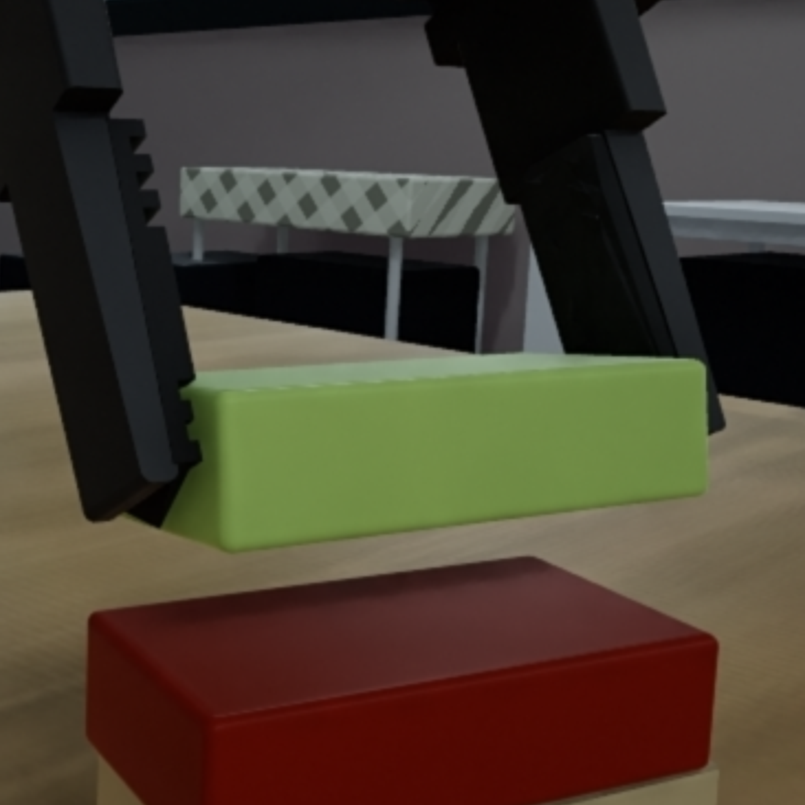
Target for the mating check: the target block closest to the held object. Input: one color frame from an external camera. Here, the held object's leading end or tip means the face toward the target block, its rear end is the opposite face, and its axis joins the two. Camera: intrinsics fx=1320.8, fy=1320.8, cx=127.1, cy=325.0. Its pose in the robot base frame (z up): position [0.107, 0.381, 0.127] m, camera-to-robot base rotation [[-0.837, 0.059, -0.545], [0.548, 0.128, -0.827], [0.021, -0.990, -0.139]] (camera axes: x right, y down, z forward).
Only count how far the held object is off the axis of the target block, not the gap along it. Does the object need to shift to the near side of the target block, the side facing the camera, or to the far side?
near
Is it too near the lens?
No
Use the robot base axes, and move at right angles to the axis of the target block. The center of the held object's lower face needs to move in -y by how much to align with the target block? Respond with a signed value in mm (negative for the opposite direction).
-5.3
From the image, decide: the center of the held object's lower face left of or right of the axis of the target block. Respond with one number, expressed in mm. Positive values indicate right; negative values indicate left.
-0.4
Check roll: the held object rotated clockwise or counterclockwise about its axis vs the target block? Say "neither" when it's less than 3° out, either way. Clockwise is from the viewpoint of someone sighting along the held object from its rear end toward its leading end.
neither
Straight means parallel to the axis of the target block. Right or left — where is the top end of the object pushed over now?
It is pushed over to the left.
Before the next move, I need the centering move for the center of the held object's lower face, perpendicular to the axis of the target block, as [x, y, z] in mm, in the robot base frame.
[4.9, 5.3, 0.0]
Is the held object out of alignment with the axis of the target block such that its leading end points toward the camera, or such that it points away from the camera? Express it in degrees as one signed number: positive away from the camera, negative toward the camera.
-6
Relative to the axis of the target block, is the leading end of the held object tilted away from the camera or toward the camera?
Toward
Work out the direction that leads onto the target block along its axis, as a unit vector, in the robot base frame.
[0.00, 0.00, -1.00]
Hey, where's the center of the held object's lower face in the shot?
(402, 504)
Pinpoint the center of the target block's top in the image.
(400, 621)
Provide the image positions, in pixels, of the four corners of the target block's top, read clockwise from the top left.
(80, 608), (532, 550), (729, 635), (208, 725)
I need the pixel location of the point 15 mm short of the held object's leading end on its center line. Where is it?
(398, 368)
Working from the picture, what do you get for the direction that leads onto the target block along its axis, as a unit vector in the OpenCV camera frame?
[-0.02, 0.99, 0.14]
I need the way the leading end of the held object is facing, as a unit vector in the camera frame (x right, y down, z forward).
[0.03, 1.00, 0.02]
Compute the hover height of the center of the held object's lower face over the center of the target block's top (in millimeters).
10.7 mm
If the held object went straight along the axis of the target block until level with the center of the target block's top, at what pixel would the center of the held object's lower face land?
(397, 598)
